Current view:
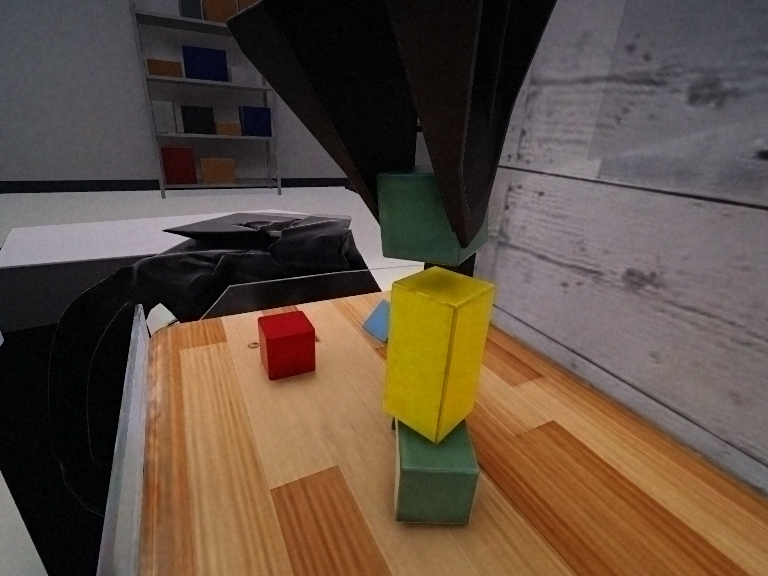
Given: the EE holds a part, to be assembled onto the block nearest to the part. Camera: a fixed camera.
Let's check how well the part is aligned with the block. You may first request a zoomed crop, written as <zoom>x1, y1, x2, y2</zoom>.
<zoom>330, 140, 550, 360</zoom>
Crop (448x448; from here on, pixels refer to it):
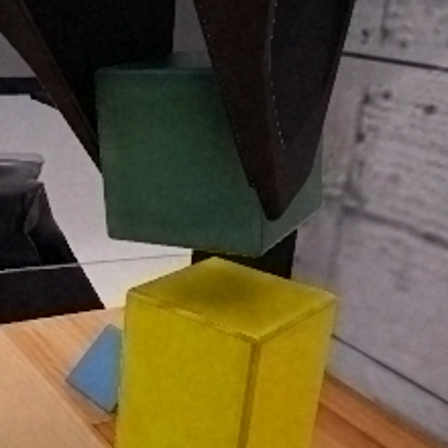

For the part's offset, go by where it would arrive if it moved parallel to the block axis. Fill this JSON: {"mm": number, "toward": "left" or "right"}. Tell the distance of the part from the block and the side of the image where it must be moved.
{"mm": 4, "toward": "right"}

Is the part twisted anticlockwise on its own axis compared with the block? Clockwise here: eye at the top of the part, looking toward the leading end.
Yes

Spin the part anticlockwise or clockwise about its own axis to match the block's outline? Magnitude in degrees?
Clockwise, 8°

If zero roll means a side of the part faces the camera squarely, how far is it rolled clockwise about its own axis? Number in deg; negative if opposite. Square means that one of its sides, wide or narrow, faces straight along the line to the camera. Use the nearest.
27

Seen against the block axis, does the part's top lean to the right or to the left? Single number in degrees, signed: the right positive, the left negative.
-8

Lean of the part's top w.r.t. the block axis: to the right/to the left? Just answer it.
Left

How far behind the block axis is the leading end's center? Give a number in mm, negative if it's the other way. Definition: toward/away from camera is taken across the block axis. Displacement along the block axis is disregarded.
1

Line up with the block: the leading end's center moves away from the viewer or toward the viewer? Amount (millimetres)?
Toward, 1 mm

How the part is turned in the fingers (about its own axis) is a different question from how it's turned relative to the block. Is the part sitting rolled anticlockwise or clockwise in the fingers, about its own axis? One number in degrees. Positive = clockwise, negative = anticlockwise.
-9
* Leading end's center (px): (216, 225)
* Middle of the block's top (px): (233, 290)
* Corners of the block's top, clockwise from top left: (123, 288), (213, 254), (340, 293), (259, 338)
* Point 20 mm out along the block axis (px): (246, 184)
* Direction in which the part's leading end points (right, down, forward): [0.08, 0.93, 0.37]
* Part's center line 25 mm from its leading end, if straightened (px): (232, 82)
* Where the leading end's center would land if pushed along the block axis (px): (210, 286)
